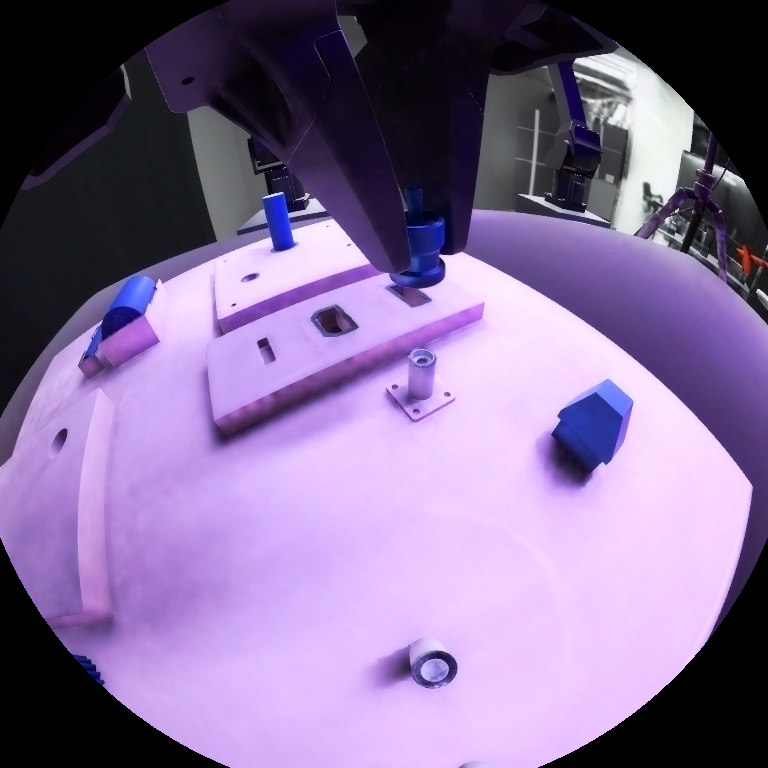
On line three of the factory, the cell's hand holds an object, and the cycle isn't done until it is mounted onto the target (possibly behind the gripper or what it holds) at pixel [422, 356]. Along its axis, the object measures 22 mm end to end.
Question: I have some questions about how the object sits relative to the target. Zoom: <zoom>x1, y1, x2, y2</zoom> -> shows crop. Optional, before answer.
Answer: <zoom>300, 160, 570, 430</zoom>
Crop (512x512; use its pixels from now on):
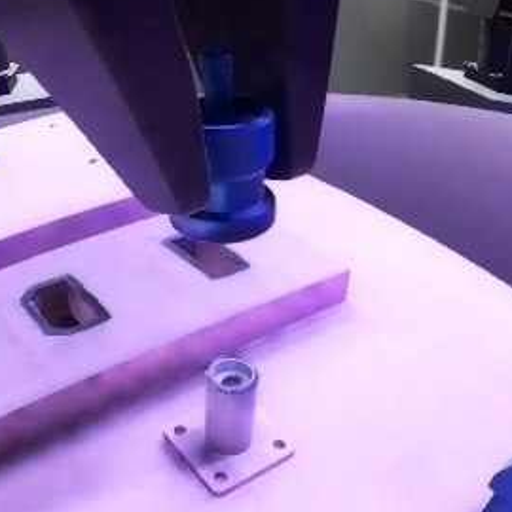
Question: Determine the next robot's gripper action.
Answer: Tilt the object's top 5.1° farther from the camera, pivoting on its bottom. Shift the object 2 mm right and 3 mm closer to the camera. Then push it straight on.
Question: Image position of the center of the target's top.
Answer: (232,373)
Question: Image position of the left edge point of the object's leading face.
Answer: (169,217)
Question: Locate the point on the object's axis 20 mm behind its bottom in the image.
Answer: (216,69)
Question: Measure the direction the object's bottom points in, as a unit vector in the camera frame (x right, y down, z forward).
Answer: [0.10, 0.61, 0.79]
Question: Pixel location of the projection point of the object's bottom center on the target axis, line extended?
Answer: (237,226)
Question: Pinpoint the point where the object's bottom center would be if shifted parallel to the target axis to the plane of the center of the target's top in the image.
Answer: (220,361)
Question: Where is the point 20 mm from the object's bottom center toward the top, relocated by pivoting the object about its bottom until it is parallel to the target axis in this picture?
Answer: (221,66)
